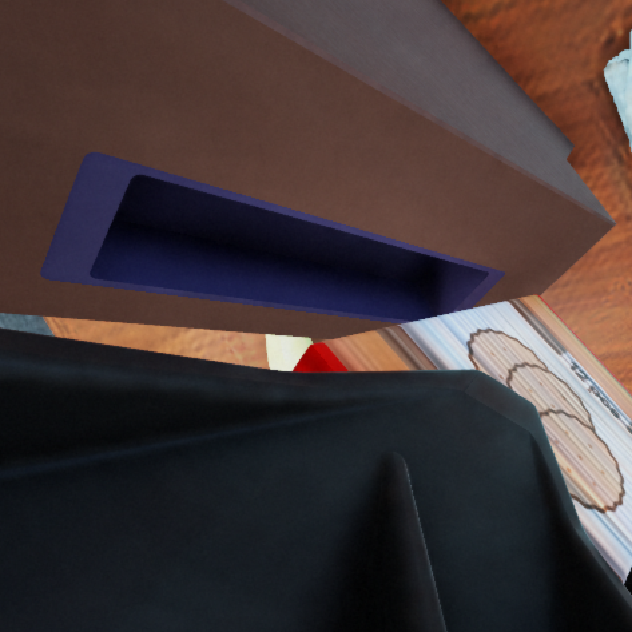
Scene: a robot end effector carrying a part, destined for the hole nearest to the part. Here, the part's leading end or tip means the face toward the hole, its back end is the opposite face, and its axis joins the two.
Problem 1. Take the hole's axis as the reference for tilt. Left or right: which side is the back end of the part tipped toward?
Right

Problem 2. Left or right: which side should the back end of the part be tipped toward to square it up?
Left

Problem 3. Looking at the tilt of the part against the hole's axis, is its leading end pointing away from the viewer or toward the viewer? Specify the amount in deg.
toward, 10°

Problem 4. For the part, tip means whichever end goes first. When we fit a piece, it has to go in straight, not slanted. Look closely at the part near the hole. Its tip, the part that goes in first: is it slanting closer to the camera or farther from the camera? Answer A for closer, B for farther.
A

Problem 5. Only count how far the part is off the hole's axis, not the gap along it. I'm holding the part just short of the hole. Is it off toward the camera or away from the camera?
It's off away from the camera.

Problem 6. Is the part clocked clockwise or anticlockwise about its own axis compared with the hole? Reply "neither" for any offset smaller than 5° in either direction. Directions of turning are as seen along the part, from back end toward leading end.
neither

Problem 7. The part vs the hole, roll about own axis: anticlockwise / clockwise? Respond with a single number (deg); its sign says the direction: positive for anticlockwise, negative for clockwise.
+1

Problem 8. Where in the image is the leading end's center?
[433, 340]

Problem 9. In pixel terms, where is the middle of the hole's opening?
[339, 274]

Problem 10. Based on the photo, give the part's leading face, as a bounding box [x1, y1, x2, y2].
[251, 291, 537, 425]

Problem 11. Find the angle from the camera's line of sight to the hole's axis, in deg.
54°

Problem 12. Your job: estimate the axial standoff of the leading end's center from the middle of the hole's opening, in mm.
19.8 mm
